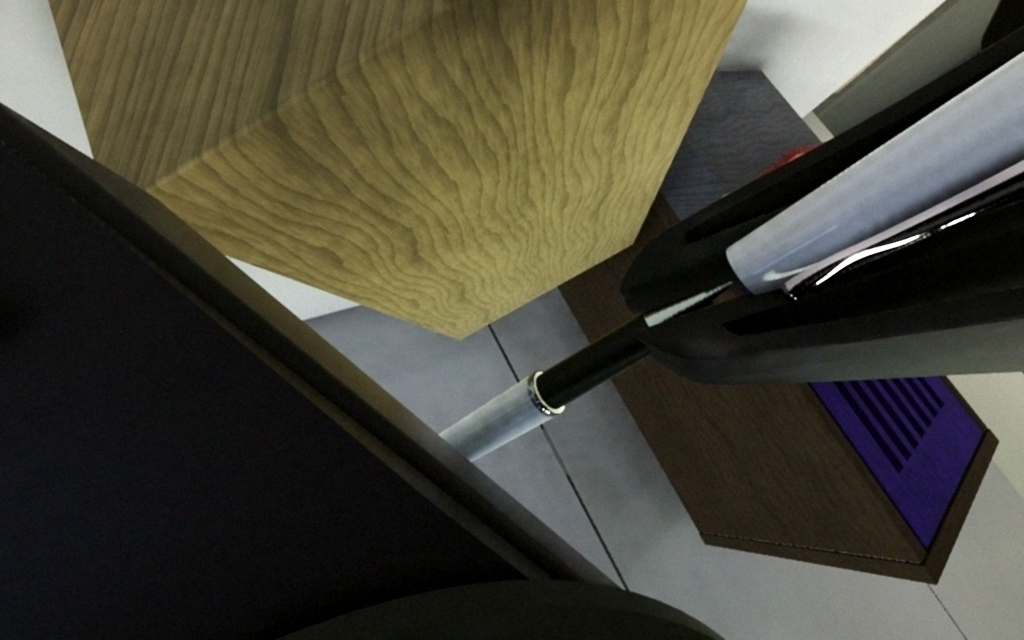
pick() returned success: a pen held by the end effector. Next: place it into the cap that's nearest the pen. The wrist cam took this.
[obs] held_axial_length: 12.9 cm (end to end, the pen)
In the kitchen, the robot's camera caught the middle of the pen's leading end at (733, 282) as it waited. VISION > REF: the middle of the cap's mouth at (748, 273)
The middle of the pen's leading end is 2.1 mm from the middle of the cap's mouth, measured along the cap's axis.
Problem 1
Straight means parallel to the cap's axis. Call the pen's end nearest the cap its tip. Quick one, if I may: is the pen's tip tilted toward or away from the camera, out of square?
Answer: Away
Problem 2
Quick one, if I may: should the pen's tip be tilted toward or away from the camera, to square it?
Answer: Toward
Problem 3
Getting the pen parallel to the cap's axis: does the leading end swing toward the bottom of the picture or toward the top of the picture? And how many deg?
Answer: 0°
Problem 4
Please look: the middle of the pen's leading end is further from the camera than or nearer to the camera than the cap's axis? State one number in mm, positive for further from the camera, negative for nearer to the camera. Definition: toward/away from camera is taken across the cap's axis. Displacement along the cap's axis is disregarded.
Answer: -0.7
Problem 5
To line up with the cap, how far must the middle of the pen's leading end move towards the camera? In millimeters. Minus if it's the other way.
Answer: -0.7
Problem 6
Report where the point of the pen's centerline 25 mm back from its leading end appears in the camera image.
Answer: (594, 364)
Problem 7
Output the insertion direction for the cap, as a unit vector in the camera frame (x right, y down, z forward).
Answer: [0.52, -0.48, -0.71]
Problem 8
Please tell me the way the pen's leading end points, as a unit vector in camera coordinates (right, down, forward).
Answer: [0.69, -0.53, -0.49]
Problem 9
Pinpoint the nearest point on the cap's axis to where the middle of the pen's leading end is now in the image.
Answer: (734, 281)
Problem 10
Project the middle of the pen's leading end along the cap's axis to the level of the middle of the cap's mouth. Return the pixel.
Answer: (747, 274)
